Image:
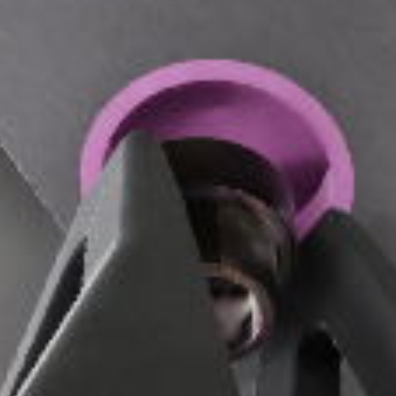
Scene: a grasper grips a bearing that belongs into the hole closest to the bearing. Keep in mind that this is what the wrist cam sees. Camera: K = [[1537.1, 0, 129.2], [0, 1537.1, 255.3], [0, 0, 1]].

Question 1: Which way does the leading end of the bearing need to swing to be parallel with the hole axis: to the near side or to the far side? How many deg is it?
11 degrees to the far side

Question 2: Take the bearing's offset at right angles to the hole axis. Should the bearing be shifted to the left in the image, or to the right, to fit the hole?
It should be shifted to the right.

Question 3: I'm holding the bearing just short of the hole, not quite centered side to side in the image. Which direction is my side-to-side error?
Leftward.

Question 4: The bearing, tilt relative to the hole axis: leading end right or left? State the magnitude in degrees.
7 degrees left

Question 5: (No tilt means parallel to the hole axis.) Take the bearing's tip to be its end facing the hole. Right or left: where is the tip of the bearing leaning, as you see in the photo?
left
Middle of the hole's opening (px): x=215, y=185
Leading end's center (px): x=195, y=210
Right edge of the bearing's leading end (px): x=293, y=216
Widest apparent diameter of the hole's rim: 232 px
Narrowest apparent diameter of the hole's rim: 201 px
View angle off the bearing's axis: 42 degrees
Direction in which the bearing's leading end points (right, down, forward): [0.01, -0.69, 0.72]
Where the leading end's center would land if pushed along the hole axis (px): x=199, y=186
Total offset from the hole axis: 2 mm
